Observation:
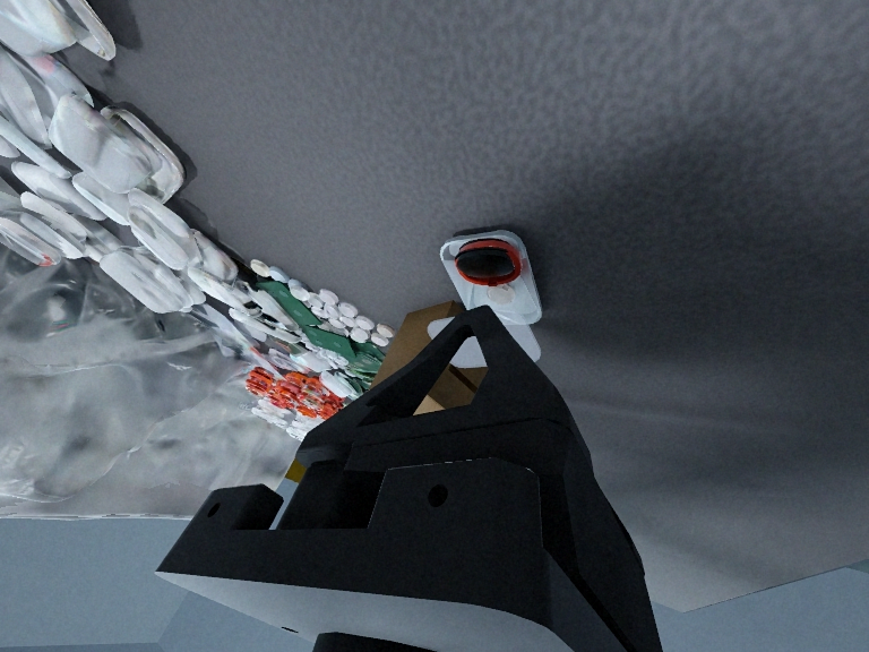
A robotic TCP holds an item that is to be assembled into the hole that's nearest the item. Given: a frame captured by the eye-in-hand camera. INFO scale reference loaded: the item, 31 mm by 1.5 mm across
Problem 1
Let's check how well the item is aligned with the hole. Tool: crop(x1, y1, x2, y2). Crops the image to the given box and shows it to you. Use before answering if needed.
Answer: crop(270, 230, 560, 520)
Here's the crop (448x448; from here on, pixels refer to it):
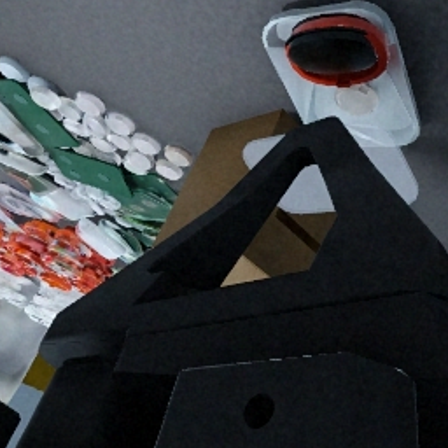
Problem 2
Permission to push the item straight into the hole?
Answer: Not yet. Swing the item's tail end 7° to the near side, pivoting on its leading end. Twist it 7° counterclockwise, as seen from its tail end. Move the item 19.9 mm toward the bottom of the picture and 20.6 mm to the far side. Then push it straight in.
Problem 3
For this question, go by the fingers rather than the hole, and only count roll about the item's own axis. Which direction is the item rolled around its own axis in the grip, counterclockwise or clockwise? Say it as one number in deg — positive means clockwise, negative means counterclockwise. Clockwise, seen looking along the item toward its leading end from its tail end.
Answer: -2
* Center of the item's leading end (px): [260, 181]
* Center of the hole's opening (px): [306, 238]
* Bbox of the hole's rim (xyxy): [274, 206, 334, 267]
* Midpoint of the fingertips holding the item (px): [340, 169]
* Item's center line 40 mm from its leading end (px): [379, 165]
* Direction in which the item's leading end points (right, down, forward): [-0.79, 0.14, 0.60]
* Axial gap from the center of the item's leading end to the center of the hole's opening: 1.1 mm
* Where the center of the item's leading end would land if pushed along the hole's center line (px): [258, 181]
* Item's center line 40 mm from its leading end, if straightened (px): [370, 163]
